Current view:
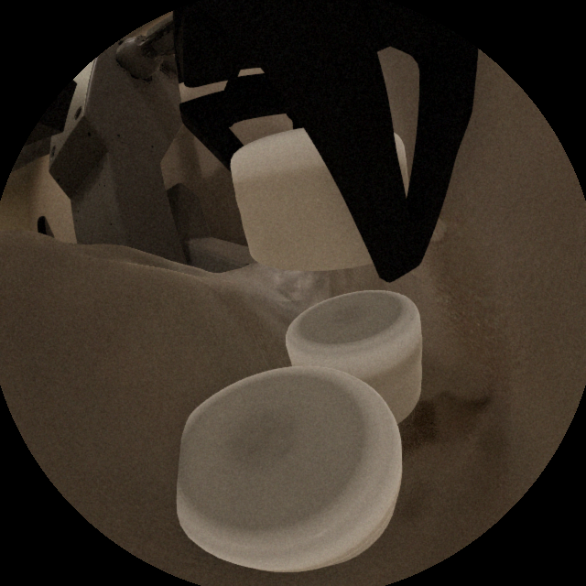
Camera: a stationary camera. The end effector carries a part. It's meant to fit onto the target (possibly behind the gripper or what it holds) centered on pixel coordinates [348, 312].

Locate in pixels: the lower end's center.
[327, 233]
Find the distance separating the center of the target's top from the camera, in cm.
8.1 cm
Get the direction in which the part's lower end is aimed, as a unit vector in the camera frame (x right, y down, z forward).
[0.17, 0.83, 0.54]
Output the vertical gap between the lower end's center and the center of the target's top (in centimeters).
3.01 cm
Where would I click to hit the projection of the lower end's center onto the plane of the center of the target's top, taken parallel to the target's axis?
[348, 313]
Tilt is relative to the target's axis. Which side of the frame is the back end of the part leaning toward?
Right
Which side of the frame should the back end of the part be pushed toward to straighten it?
Left
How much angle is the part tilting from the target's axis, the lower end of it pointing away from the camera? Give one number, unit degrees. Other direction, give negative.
+16.5
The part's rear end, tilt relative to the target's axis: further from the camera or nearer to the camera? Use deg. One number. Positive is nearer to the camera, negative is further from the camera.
+16.5
